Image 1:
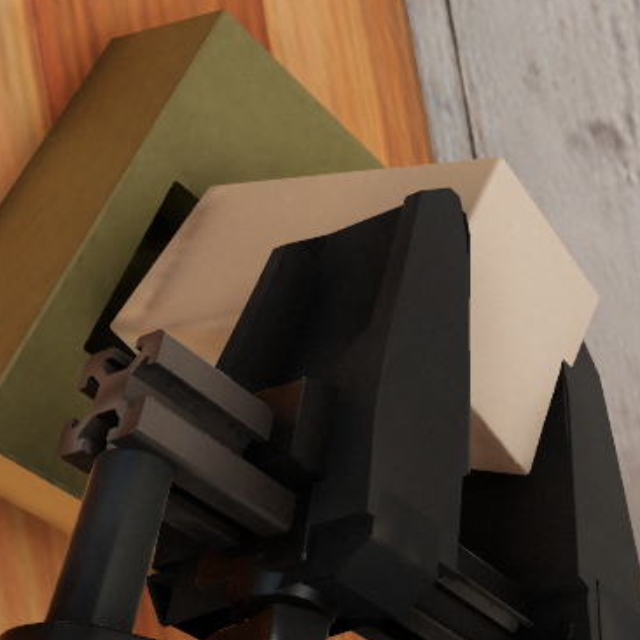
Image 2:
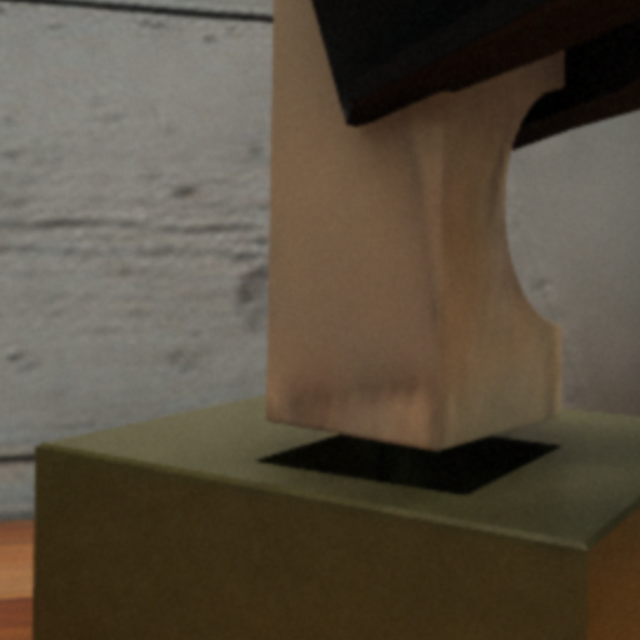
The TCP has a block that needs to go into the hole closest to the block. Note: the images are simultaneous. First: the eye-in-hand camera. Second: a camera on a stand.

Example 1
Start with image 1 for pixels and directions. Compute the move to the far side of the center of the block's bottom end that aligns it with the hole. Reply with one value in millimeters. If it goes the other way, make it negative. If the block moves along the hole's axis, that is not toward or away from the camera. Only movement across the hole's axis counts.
-0.1
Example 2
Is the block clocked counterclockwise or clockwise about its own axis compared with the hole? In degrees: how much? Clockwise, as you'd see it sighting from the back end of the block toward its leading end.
Clockwise, 9°
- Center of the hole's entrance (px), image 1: x=197, y=309
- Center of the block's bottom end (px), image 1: x=214, y=310
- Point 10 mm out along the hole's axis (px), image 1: x=234, y=310
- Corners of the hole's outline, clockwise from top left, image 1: x=175, y=179, x=295, y=279, x=219, y=441, x=79, y=347
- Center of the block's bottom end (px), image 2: x=416, y=419
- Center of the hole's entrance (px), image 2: x=415, y=453
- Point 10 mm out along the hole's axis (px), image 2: x=416, y=381
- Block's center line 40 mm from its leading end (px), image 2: x=419, y=133
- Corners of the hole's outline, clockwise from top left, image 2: x=252, y=461, x=380, y=421, x=562, y=445, x=463, y=496
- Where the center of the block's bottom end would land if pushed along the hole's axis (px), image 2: x=415, y=452
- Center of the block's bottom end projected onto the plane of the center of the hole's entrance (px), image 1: x=197, y=310
